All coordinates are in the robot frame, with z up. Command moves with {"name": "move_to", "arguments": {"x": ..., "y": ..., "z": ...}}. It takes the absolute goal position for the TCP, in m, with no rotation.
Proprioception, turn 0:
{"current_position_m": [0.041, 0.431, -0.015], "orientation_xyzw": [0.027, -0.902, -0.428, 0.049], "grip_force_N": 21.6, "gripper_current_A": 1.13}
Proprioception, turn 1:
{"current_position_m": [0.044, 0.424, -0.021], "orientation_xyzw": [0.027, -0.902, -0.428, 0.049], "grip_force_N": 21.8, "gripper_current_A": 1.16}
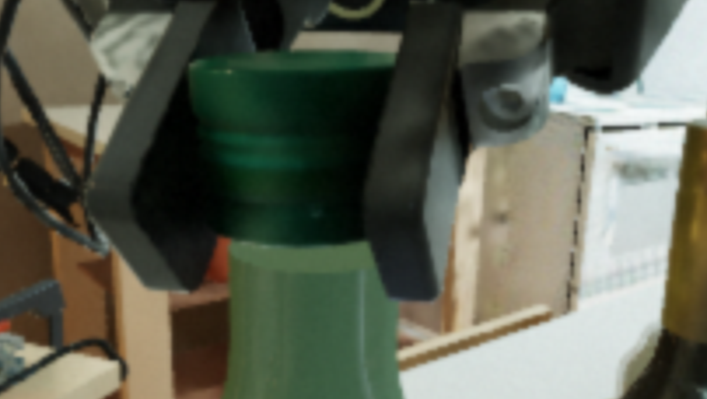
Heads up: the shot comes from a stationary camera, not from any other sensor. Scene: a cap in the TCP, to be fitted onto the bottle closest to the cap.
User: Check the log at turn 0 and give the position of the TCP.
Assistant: [0.041, 0.431, -0.015]
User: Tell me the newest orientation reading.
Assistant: [0.027, -0.902, -0.428, 0.049]
